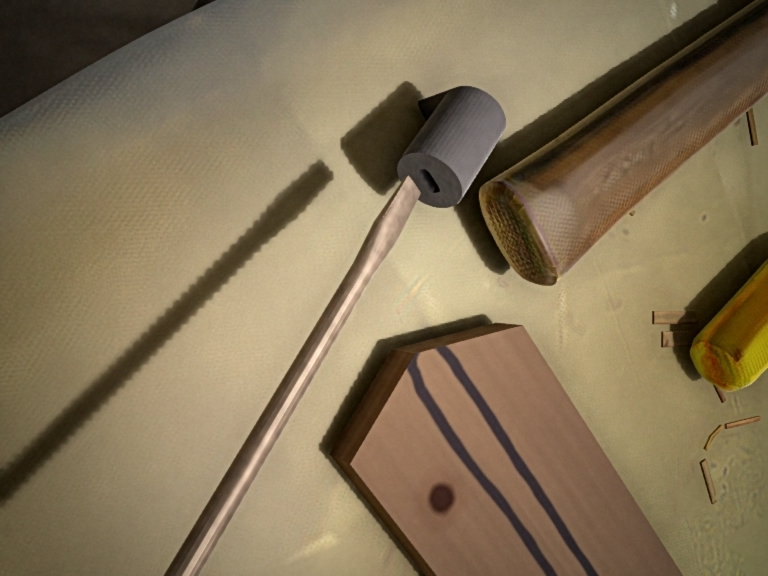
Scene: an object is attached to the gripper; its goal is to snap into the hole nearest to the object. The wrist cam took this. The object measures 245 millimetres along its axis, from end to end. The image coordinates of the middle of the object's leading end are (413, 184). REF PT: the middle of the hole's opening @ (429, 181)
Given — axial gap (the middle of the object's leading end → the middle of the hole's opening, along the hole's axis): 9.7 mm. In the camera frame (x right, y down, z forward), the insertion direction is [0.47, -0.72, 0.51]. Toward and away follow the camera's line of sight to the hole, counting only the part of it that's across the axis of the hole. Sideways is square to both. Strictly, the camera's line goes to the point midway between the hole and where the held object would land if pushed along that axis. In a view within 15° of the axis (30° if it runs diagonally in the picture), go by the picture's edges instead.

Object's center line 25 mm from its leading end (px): (374, 250)
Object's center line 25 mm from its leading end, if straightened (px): (369, 248)
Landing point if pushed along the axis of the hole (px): (428, 162)
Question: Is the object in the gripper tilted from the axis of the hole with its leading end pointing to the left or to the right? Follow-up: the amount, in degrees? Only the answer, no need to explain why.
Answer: 3 deg left
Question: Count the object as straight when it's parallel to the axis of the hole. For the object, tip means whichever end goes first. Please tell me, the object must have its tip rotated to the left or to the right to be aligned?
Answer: To the right.
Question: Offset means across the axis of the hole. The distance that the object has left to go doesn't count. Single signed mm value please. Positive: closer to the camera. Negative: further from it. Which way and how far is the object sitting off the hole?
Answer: 6.9
